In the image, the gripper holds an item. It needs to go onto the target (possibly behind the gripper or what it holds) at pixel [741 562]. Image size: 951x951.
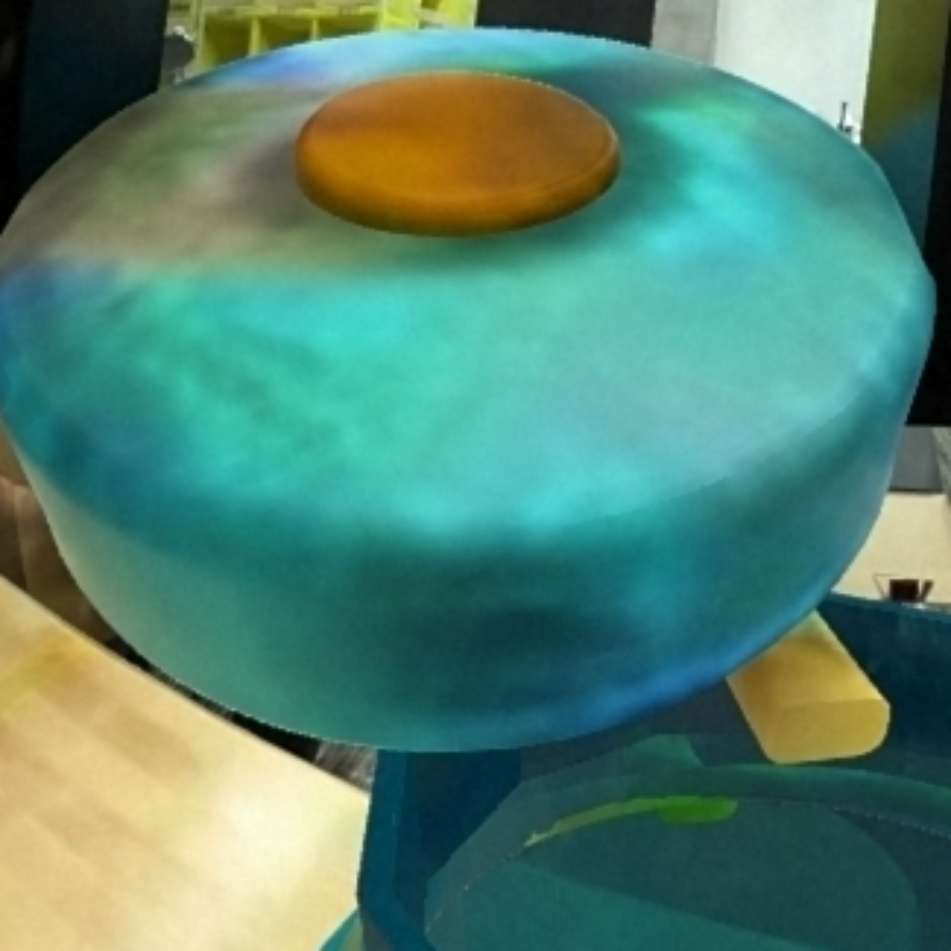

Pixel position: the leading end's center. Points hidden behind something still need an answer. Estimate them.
[461, 360]
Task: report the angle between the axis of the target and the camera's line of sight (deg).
66°
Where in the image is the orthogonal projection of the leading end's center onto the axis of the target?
[762, 382]
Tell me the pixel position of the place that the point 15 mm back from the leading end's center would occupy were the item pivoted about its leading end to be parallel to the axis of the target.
[475, 171]
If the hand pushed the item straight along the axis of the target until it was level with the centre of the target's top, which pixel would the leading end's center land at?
[457, 548]
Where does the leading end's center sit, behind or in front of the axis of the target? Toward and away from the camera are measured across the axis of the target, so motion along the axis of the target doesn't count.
in front
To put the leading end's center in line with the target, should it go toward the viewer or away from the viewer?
away
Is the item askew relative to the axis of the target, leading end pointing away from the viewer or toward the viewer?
away
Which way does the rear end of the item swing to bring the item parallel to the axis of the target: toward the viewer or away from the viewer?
away
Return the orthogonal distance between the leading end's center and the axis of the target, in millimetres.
25 mm
